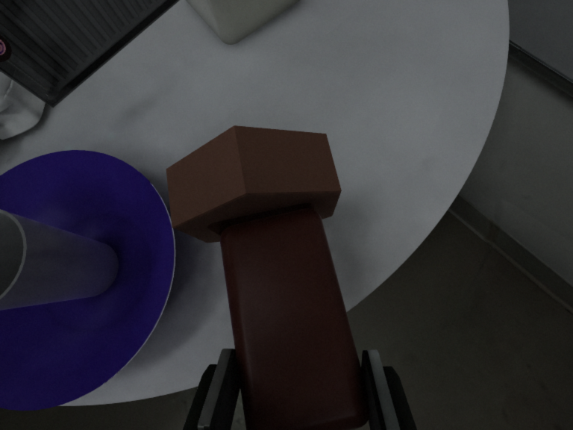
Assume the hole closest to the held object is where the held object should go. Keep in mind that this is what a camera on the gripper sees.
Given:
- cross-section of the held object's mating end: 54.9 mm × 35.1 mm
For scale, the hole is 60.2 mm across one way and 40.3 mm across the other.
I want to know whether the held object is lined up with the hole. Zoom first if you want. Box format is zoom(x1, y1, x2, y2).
zoom(90, 90, 430, 430)
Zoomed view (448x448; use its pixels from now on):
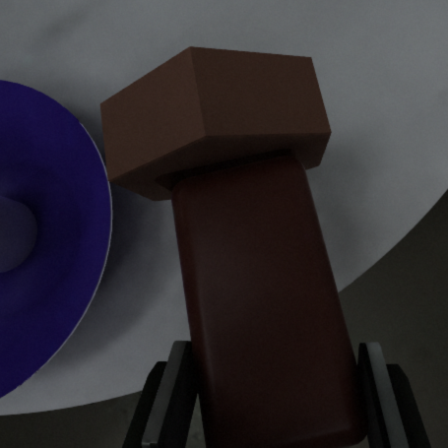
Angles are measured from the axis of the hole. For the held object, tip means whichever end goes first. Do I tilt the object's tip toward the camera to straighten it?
Yes.
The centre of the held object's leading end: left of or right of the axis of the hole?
right
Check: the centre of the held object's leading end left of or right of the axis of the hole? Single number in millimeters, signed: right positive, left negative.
3.9
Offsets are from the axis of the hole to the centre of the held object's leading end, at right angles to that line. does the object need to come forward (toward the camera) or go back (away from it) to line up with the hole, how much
back, 6.0 mm
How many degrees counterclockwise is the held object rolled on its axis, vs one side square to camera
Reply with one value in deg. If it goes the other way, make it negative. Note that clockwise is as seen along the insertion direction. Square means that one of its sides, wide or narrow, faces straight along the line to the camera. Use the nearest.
5
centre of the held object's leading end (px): x=238, y=174
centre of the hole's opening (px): x=229, y=172
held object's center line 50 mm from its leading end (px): x=262, y=295
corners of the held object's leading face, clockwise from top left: x=174, y=178, x=292, y=151, x=293, y=171, x=192, y=194
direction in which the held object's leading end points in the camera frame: [-0.20, -0.93, 0.31]
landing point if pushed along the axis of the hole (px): x=237, y=167
